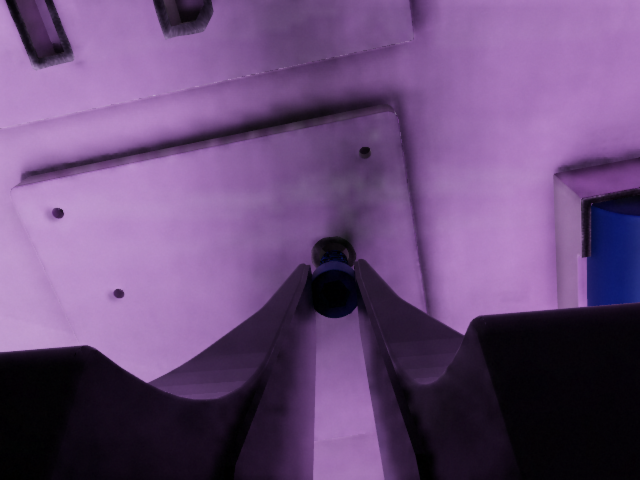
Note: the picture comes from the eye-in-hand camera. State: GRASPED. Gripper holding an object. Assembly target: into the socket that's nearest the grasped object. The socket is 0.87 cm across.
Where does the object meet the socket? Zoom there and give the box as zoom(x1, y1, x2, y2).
zoom(250, 190, 390, 330)
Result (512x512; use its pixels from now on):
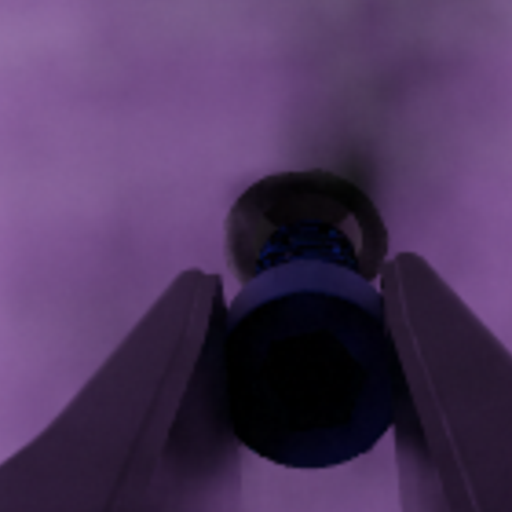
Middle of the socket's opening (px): [307, 242]
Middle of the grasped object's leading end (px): [308, 267]
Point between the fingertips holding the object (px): [295, 304]
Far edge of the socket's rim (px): [309, 290]
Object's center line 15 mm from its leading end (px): [308, 323]
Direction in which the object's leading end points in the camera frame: [0.02, -0.23, 0.97]
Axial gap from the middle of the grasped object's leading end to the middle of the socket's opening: 3.8 mm
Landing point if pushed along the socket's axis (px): [307, 245]
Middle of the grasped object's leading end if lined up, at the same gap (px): [308, 263]

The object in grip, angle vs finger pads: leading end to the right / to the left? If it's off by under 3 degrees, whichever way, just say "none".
none

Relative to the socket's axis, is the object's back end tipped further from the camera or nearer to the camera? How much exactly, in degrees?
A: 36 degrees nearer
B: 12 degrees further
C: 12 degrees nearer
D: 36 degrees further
C

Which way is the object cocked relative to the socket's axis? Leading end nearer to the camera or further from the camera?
Further
